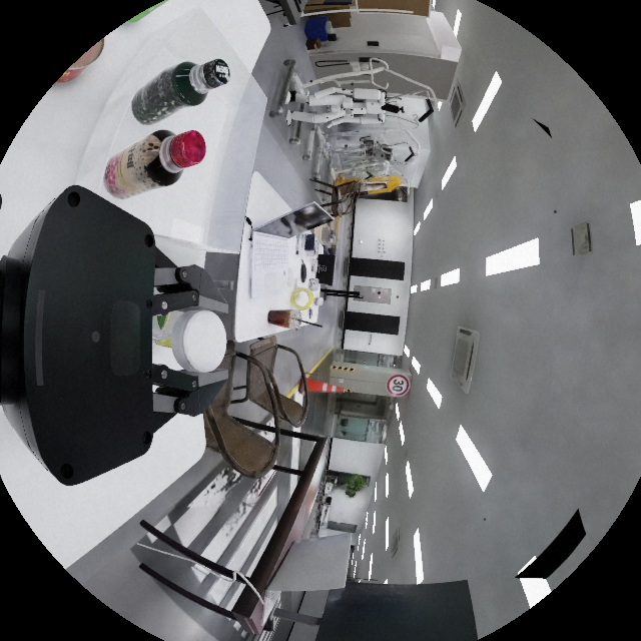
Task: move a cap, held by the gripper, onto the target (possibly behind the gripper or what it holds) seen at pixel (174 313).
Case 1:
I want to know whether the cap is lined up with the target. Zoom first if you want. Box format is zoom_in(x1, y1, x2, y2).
zoom_in(90, 280, 250, 440)
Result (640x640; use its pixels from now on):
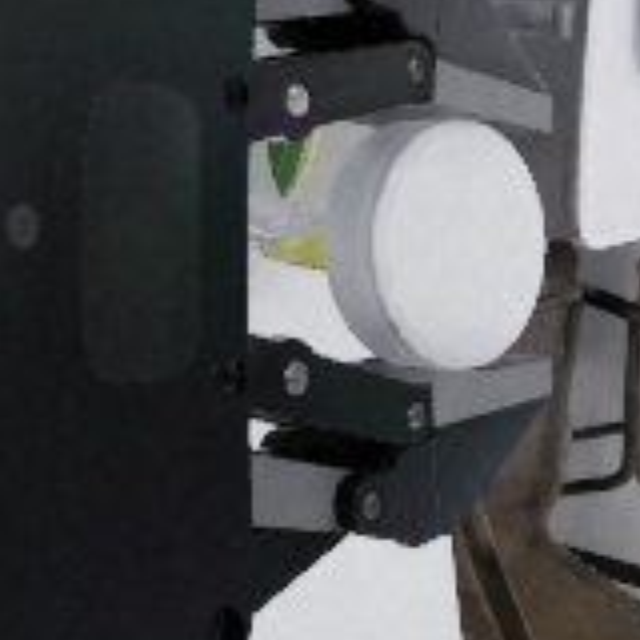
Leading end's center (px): (417, 243)
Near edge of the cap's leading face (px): (322, 234)
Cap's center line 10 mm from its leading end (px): (459, 244)
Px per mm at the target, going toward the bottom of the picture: 6.1
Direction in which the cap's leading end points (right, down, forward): [-0.95, 0.04, 0.32]
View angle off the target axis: 45°
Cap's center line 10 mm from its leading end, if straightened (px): (465, 252)
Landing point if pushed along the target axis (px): (339, 227)

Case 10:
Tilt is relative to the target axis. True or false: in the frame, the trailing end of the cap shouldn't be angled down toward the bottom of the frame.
False

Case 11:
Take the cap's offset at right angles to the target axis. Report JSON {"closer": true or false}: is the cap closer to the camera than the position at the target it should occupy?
{"closer": false}

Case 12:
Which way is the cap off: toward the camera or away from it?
Away from the camera, 4.5 mm.

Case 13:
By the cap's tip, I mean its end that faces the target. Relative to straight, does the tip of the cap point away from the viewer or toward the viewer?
away
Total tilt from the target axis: 11°
